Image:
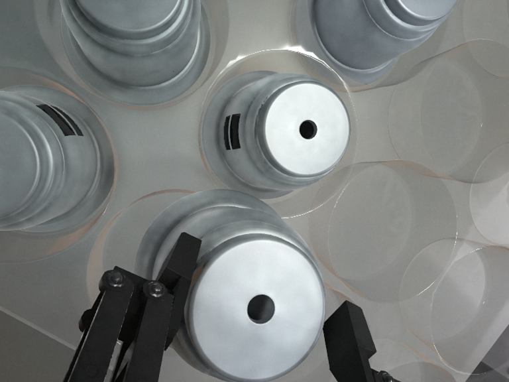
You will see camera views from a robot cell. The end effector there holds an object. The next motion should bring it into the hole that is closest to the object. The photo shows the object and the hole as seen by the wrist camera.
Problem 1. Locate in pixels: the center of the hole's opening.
[177, 276]
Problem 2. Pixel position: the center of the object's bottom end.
[220, 271]
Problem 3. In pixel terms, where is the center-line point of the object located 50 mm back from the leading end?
[240, 289]
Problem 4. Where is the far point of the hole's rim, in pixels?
[200, 351]
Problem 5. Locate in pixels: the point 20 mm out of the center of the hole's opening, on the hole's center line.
[179, 288]
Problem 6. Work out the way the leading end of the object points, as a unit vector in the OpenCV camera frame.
[-0.26, 0.06, 0.96]
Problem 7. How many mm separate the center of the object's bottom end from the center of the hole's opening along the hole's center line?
19.8 mm
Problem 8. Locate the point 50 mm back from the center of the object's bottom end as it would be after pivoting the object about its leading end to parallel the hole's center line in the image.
[238, 309]
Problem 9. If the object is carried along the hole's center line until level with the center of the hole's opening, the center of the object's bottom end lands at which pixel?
[215, 261]
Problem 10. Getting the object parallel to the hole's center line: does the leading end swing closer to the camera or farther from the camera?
Closer
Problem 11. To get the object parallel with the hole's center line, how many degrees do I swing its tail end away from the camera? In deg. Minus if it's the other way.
+8.9
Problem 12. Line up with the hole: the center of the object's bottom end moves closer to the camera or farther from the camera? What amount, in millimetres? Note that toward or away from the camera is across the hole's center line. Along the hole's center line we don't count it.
Farther, 1.6 mm
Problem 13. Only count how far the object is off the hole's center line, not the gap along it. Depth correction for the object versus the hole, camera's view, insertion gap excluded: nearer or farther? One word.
farther
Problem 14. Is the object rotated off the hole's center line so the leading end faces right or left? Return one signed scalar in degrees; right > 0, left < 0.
-3.4
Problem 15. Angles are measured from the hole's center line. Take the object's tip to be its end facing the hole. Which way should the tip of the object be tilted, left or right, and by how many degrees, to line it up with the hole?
Right, 3.4 degrees
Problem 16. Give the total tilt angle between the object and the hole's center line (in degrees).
9.6 degrees
